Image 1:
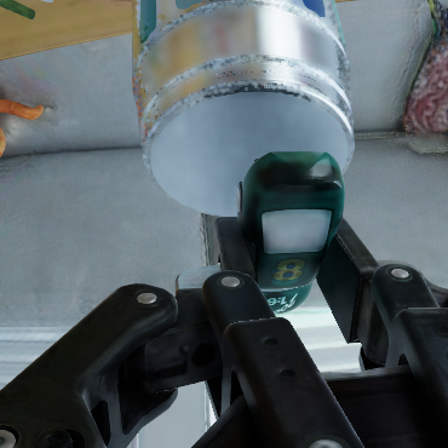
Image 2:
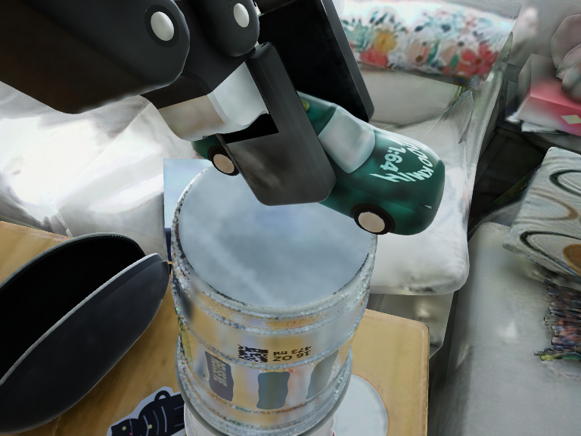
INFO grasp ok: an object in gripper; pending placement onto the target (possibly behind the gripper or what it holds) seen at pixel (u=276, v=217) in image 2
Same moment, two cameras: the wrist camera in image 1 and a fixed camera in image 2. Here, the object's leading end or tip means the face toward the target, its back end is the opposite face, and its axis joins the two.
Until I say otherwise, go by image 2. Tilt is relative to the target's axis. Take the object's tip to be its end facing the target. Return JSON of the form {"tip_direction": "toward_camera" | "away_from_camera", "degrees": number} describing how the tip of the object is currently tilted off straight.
{"tip_direction": "toward_camera", "degrees": 1.8}
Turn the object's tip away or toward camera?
away
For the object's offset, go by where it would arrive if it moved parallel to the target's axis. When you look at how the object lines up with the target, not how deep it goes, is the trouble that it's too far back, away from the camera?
Yes
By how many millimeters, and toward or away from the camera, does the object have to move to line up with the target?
4.0 mm toward the camera.
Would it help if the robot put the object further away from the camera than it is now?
No
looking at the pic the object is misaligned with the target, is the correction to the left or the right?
to the left
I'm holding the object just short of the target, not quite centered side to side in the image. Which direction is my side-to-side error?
Rightward.
